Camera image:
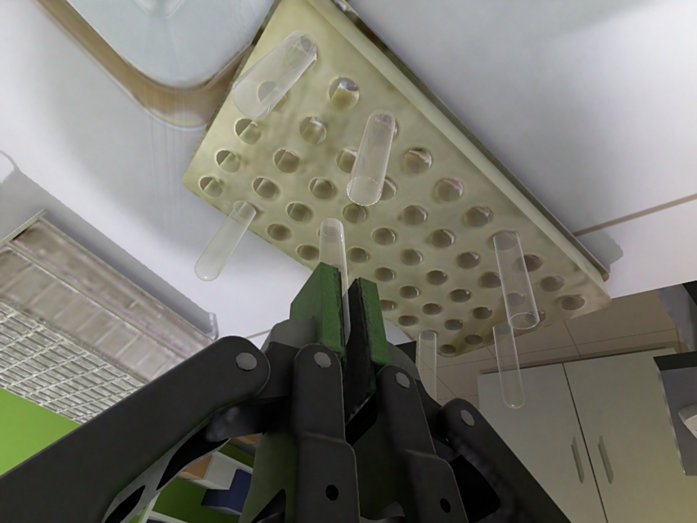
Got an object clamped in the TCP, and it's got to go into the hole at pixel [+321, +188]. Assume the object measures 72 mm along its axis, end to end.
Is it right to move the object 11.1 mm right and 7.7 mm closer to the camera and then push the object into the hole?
No. That move goes the wrong way. Swing the object's rear end 10 degrees left and 12 degrees farther from the camera, pivoting on its leading end. Shift the object 11.1 mm left and 7.7 mm closer to the camera. Then guide it straight in.
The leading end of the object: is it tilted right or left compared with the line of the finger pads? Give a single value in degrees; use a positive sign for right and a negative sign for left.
0
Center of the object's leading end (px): (331, 227)
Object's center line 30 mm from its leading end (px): (332, 265)
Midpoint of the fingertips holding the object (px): (334, 294)
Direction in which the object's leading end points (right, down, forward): [-0.06, -0.60, 0.80]
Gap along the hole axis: 15.8 mm
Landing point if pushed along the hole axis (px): (337, 208)
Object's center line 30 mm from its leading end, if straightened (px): (316, 272)
